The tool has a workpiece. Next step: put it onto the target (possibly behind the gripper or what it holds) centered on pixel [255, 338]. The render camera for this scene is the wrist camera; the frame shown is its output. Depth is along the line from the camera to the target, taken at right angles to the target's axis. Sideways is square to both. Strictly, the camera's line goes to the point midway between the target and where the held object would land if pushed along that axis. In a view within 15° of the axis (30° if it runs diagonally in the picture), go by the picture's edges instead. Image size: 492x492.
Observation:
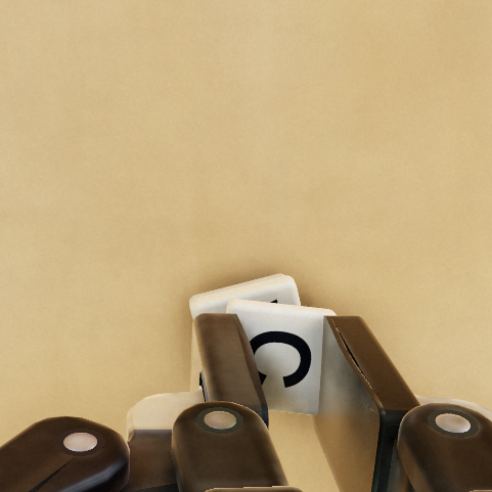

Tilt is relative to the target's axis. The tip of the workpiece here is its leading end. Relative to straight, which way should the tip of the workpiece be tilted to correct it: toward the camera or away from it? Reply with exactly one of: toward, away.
toward
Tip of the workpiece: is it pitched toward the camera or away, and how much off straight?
Away, 9°
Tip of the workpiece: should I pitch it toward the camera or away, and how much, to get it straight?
Toward, 9°
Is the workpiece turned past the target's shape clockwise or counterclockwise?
clockwise
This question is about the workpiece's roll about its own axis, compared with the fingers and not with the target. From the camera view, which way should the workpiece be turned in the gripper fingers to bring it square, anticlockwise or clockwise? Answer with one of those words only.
anticlockwise
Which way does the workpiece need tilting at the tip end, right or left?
Right
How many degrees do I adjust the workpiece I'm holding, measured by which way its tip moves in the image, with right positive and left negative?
3°
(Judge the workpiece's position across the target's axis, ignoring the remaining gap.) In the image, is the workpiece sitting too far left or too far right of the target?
Right
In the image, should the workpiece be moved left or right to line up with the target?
Left
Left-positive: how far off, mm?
-2.2 mm
